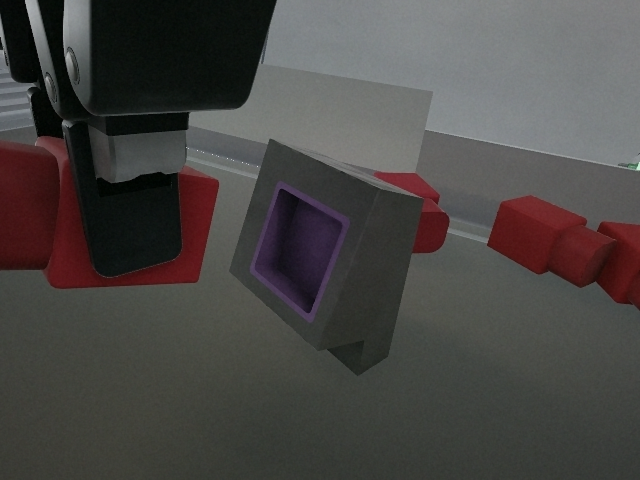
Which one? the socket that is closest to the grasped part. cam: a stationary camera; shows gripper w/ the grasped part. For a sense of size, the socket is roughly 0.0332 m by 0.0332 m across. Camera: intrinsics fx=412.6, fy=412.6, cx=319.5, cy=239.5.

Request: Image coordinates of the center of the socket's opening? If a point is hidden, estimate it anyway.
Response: [294, 248]
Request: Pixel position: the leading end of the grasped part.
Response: [184, 217]
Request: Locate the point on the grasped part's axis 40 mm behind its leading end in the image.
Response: [32, 205]
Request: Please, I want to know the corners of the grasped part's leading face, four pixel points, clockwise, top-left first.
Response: [171, 158], [220, 180], [198, 284], [154, 247]
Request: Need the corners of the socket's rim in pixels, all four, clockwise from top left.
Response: [280, 187], [343, 223], [309, 315], [253, 268]
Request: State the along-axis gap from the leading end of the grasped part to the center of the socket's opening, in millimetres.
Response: 33 mm
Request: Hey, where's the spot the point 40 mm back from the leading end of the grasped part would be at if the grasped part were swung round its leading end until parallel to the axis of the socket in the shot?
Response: [33, 205]
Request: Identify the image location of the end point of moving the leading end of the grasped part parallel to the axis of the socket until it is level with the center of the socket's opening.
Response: [264, 224]
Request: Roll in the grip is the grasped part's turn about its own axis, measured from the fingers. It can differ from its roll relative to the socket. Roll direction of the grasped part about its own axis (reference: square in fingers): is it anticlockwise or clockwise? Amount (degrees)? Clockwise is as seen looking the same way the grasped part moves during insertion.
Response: Anticlockwise, 5°
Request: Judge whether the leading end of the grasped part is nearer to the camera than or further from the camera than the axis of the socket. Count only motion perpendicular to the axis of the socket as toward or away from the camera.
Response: Further
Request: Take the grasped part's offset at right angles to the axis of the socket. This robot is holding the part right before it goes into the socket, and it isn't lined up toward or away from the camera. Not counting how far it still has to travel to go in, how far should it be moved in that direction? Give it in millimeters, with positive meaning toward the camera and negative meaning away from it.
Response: +17 mm
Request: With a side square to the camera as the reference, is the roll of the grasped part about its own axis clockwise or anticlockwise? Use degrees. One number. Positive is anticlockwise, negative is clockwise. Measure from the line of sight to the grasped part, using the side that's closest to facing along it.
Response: -15
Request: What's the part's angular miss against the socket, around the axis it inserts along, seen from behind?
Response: 5 degrees counterclockwise
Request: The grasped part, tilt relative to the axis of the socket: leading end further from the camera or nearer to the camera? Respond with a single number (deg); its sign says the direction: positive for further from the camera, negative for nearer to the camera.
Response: -1
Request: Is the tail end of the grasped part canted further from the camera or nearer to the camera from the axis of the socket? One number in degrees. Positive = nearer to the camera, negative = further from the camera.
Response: -1
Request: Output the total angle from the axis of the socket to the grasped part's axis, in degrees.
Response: 1°
